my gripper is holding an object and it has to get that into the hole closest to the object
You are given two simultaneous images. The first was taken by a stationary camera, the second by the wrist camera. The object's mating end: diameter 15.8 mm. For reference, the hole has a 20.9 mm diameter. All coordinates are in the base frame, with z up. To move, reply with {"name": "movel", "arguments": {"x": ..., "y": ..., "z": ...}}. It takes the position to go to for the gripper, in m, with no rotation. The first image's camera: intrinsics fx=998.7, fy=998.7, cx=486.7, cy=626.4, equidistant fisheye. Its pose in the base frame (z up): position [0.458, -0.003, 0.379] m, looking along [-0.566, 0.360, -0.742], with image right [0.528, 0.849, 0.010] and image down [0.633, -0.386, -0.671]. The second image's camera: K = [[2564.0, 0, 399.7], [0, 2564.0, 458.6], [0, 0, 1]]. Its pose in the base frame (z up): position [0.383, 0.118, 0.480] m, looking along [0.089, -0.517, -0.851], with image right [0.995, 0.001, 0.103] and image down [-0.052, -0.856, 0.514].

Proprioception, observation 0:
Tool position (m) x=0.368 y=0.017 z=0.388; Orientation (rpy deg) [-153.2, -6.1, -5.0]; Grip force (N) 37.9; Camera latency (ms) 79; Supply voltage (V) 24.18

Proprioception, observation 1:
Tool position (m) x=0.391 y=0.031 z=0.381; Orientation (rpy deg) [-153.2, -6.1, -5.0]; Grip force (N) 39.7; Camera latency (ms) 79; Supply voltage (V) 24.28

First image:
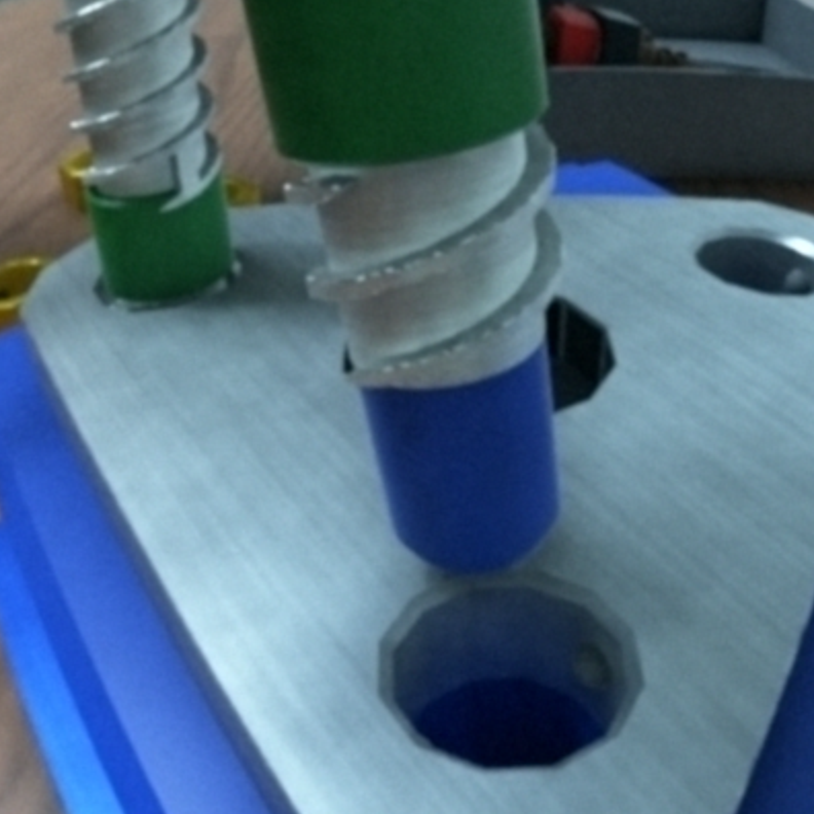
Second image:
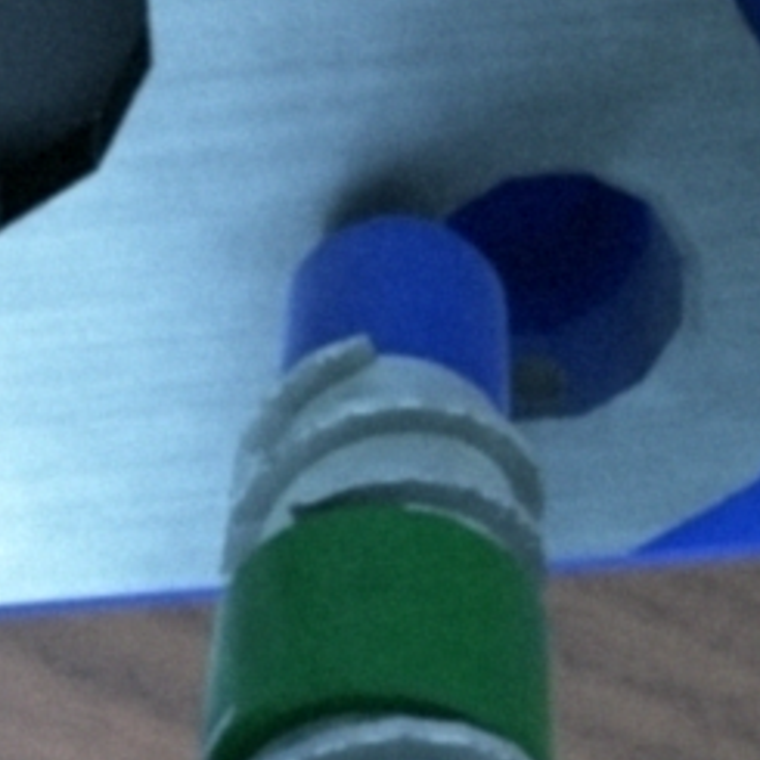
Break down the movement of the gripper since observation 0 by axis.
x=0.023 y=0.014 z=-0.007

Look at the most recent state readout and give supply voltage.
24.28 V
